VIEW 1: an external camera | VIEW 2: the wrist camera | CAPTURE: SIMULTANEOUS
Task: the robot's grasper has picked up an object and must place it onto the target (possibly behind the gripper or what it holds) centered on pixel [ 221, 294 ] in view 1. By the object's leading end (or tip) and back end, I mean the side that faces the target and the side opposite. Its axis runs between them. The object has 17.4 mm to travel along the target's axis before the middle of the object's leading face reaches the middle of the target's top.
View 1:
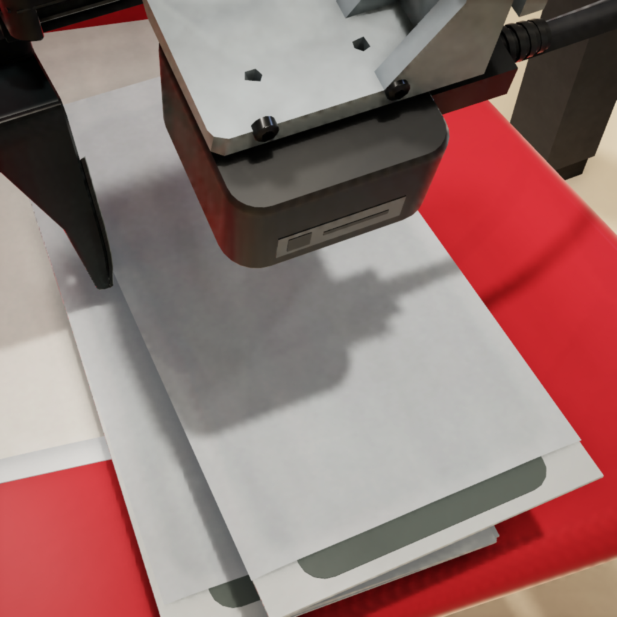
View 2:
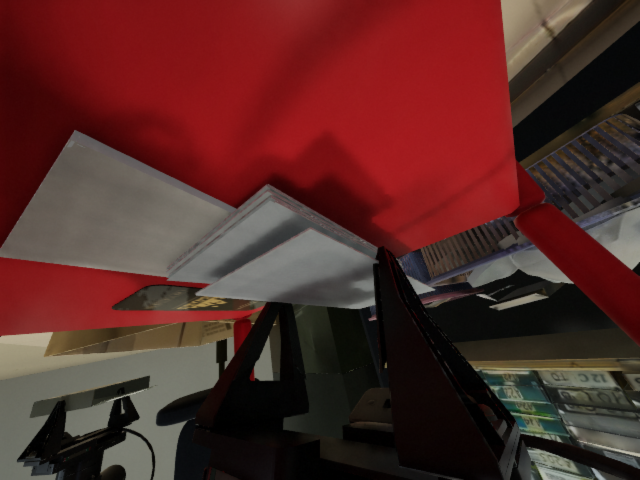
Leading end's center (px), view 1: (283, 269)
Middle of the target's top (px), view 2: (321, 273)
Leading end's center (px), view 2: (348, 290)
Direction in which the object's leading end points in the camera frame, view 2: [-0.13, -0.88, 0.46]
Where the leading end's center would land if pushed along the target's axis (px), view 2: (342, 268)
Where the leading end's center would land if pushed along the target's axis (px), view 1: (281, 307)
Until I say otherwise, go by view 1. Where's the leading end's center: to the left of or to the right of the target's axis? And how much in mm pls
Right, 16.7 mm
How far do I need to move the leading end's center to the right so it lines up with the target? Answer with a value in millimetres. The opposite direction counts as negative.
-16.7
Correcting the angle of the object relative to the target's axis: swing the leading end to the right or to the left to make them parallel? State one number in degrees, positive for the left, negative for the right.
4.3
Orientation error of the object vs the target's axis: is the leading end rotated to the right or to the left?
Right
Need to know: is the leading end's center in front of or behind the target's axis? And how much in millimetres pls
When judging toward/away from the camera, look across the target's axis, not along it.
In front, 3.9 mm
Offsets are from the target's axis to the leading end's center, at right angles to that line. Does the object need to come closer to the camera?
No.
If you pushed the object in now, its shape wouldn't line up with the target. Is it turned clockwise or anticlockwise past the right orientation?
It's turned anticlockwise past it.
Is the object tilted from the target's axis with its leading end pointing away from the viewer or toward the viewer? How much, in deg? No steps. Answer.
Toward, 2.5°
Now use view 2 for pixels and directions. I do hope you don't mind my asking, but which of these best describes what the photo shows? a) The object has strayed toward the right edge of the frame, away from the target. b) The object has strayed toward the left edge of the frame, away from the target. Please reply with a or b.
a
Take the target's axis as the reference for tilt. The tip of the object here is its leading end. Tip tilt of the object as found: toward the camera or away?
As found, the tip is tilted 1.9° away from the camera.
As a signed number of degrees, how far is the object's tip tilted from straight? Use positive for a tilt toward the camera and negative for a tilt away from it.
-1.9°
